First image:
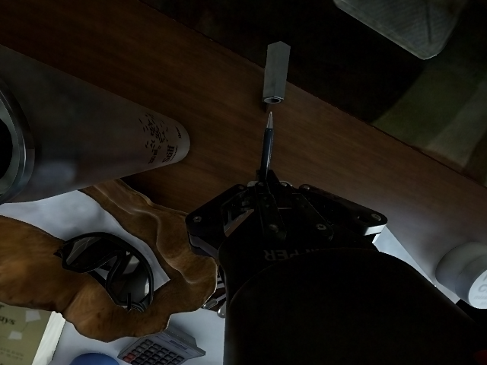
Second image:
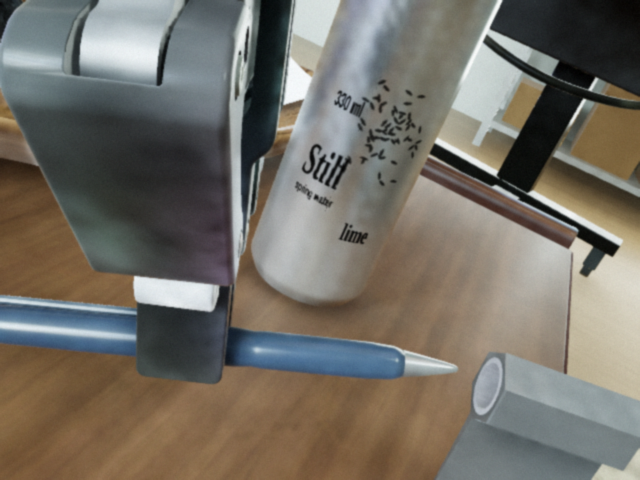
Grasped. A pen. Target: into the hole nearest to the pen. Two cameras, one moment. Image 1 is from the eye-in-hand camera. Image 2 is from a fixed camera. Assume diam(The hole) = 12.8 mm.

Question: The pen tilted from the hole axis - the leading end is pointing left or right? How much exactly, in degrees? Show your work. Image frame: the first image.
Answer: Leading end at (271, 110)
50 mm back along its center line: (265, 160)
If it were straight, that would be at (265, 163)
The difference has a component of 0.1 px left
At about 0.94 px/mm, that's 0.1 / 0.94 = 0.1 mm
Its rear end leans asin(0.1 / 50) = 0° that way
Answer: 0°
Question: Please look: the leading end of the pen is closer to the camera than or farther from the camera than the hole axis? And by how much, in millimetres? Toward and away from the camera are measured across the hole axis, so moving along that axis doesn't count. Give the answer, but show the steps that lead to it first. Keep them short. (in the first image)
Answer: The first image: leading end at (271, 110), hole at (272, 100)
The second image: leading end at (458, 369), hole at (487, 385)
Let g be the gap along the axis, d the offset away from the first image's camera, and s the offset to the right in the first image
s ≈ 0.0 mm
In the first image it looks 8.5 mm out along the axis: 0.96 g + 0.28 d = 8.5
In the second image it looks -1.6 mm across the axis (down is positive): 0.94 d + 0.35 s = -1.6
Solving: g = 9.4 mm, d = -1.7 mm
Answer: 1.7 mm closer
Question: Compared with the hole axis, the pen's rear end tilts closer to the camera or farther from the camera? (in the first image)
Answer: Farther
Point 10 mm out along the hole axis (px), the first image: (271, 112)
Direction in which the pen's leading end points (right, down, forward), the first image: [0.03, -0.88, -0.48]
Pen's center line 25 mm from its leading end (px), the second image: (365, 359)
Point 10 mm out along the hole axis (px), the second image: (453, 373)
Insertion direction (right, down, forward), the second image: [0.93, 0.34, 0.10]
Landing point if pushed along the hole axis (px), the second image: (490, 380)
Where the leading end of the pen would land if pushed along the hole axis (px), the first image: (272, 100)
